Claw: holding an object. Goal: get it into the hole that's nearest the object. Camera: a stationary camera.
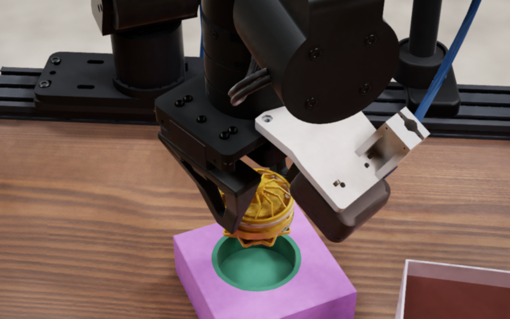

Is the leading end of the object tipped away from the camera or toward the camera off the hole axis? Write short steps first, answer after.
Leading end at [255, 220]
20 mm back along its center line: [256, 199]
If it were straight, that would be at [256, 198]
The difference has a component of 1.2 px toward the camera
At about 1.05 px/mm, that's 1.2 / 1.05 = 1.1 mm
Its back end leans asin(1.1 / 20) = 3° that way, so its leading end points away from the camera
Answer: Away
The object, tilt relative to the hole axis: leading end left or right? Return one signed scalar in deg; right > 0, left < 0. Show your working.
Leading end at [255, 220]
20 mm back along its center line: [256, 199]
If it were straight, that would be at [256, 198]
The difference has a component of 0.2 px right
At about 1.54 px/mm, that's 0.2 / 1.54 = 0.1 mm
Its back end leans asin(0.1 / 20) = 0° that way
Answer: 0
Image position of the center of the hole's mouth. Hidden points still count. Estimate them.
[256, 257]
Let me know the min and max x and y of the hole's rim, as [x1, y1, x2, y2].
[216, 229, 296, 287]
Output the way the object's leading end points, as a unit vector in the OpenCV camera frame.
[-0.01, 0.72, 0.69]
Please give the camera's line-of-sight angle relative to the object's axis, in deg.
42 degrees
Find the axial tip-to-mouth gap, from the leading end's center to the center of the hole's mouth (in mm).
36.1 mm
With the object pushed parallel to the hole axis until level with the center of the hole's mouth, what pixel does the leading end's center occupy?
[255, 257]
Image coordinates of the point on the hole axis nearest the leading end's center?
[256, 219]
